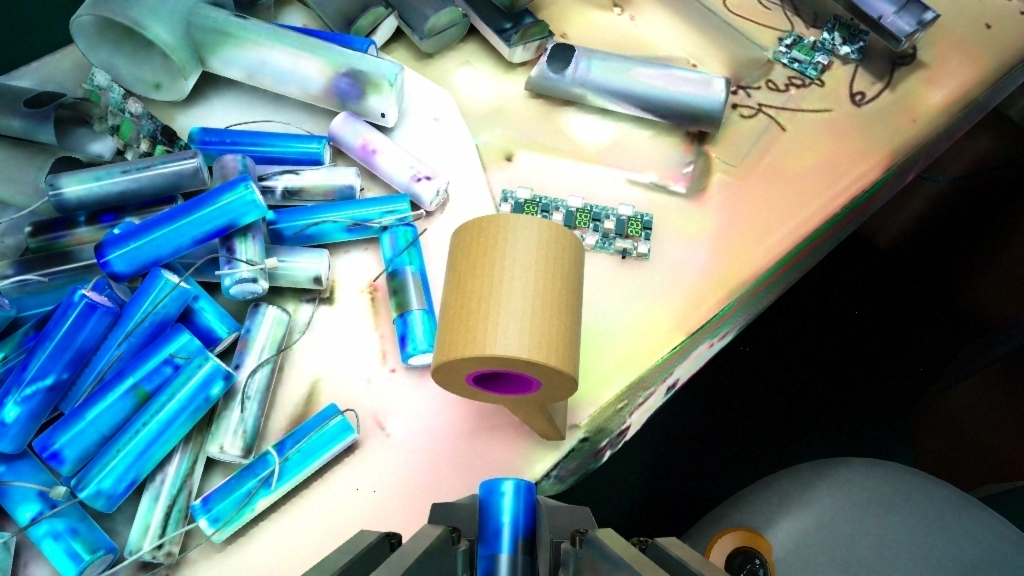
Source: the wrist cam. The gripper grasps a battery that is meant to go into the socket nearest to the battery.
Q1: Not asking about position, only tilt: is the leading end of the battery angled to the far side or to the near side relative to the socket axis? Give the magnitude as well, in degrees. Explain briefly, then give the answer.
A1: If it were straight, the battery would be seen about 79° from end-on
It's seen about 76° from end-on
Its back end leans 79 - 76 = 3° to the near side, so its leading end points to the far side
Final answer: 3° to the far side
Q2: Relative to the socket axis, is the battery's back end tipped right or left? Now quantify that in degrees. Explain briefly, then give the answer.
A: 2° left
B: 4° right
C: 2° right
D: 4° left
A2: Leading end at (507, 484)
20 mm back along its center line: (505, 551)
If it were straight, that would be at (501, 552)
The difference has a component of 4.5 px right
At about 3.37 px/mm, that's 4.5 / 3.37 = 1.3 mm
Its back end leans asin(1.3 / 20) = 4° that way, so its leading end points left
Final answer: B
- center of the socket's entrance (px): (503, 383)
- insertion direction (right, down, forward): [0.09, -0.89, 0.45]
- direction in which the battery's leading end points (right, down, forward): [0.02, -0.87, 0.50]
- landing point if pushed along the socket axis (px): (516, 385)
